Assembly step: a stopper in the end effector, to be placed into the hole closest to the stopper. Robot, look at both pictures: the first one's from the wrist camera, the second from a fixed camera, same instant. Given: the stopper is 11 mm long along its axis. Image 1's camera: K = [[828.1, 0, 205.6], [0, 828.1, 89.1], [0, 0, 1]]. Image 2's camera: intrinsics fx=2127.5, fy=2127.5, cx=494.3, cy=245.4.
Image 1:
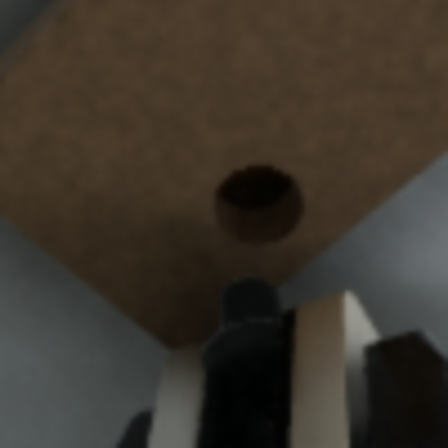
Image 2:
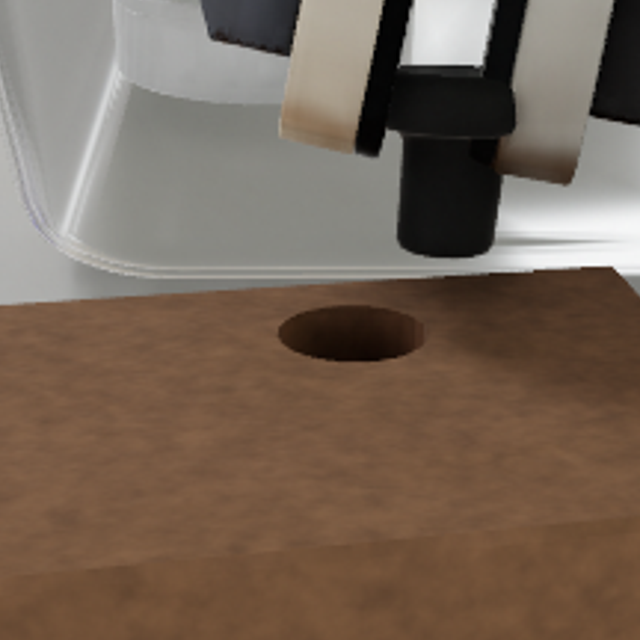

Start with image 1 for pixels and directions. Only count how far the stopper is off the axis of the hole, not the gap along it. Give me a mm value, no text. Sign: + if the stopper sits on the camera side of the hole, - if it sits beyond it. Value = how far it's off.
-8.3
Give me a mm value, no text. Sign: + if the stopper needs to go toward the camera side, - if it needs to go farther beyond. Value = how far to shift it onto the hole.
8.3
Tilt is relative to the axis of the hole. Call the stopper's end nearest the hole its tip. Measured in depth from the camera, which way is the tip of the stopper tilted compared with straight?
Toward the camera
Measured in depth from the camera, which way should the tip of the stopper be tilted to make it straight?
Away from the camera
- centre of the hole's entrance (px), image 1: [258, 206]
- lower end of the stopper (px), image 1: [248, 295]
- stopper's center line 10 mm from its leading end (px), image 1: [258, 378]
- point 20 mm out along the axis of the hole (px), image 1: [281, 340]
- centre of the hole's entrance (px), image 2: [354, 333]
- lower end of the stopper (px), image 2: [444, 253]
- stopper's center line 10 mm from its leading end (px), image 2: [458, 90]
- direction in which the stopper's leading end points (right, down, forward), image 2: [-0.09, 0.98, 0.19]
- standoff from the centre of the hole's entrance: 2.6 mm
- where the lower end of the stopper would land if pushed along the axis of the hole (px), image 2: [443, 293]
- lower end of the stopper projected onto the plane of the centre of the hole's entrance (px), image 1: [247, 279]
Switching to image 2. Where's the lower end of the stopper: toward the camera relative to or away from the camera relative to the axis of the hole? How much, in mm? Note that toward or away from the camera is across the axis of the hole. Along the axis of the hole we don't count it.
6.7 mm away
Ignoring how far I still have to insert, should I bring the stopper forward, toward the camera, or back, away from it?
I should bring it forward.
